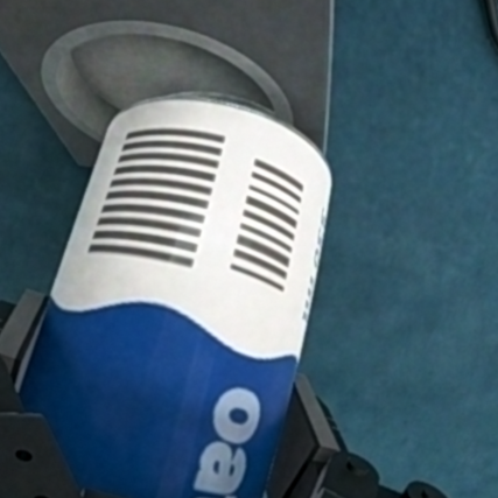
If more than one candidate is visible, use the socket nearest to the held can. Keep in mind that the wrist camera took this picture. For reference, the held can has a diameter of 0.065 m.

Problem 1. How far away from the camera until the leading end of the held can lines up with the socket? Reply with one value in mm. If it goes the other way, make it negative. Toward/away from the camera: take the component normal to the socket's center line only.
-2
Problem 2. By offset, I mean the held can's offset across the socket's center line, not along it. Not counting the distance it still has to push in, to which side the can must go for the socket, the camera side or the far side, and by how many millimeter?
To the camera side, 2 mm.
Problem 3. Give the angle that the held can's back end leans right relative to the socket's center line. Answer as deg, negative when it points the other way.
-1
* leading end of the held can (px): (223, 143)
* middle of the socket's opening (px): (163, 108)
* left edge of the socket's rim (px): (56, 82)
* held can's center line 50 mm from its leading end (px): (179, 308)
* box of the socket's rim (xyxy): [56, 33, 276, 165]
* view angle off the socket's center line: 59°
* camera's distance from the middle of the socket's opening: 16.4 cm
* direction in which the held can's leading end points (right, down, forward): [0.29, -0.89, 0.34]
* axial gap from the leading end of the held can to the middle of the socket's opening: 5 mm
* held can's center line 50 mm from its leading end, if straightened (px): (182, 309)
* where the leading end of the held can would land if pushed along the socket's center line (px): (226, 128)
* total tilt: 1°
